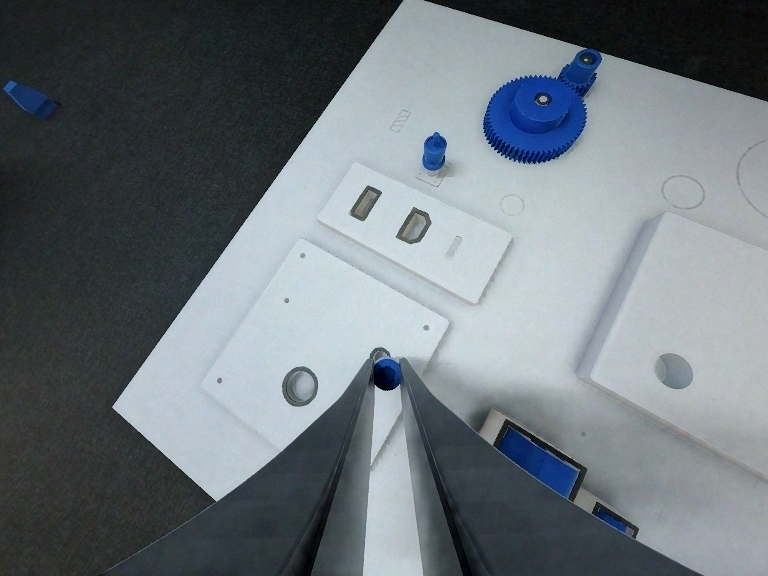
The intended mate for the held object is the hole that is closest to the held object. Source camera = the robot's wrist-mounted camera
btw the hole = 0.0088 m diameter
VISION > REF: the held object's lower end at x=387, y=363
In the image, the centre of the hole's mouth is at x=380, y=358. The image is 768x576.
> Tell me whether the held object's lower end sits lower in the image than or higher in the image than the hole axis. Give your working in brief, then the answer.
Leading end at x=387, y=363, hole at x=380, y=358
Gap along the axis ≈ 12.9 mm
Pushed straight in, it lands at x=389, y=362
Its miss has a component of 3.2 px toward the bottom of the picture
Scale that way ≈ 1.82 px/mm
Offset = 3.2 / 1.82 = 1.8 mm
Answer: lower

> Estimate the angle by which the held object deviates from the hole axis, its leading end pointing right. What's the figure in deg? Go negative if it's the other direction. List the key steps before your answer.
Leading end at x=387, y=363
20 mm back along its center line: x=387, y=371
If it were straight, that would be at x=382, y=366
The difference has a component of 4.1 px right
At about 2.24 px/mm, that's 4.1 / 2.24 = 1.8 mm
Its back end leans asin(1.8 / 20) = 5° that way, so its leading end points left
Answer: -5

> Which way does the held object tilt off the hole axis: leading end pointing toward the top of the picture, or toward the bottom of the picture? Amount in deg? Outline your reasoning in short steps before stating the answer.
Leading end at x=387, y=363
20 mm back along its center line: x=387, y=371
If it were straight, that would be at x=382, y=366
The difference has a component of 4.1 px toward the bottom of the picture
At about 2.35 px/mm, that's 4.1 / 2.35 = 1.7 mm
Its back end leans asin(1.7 / 20) = 5° that way, so its leading end points toward the top of the picture
Answer: up, 5°

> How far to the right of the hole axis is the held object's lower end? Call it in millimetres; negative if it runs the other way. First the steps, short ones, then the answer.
Leading end at x=387, y=363, hole at x=380, y=358
Gap along the axis ≈ 12.9 mm
Pushed straight in, it lands at x=389, y=362
Its miss has a component of 9.1 px right
Scale that way ≈ 1.74 px/mm
Offset = 9.1 / 1.74 = 5.2 mm
Answer: +5.2

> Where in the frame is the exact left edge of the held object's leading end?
x=379, y=363

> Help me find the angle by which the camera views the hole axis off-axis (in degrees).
8°

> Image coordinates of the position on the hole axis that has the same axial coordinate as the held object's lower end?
x=377, y=360

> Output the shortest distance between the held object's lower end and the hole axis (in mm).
5.5 mm
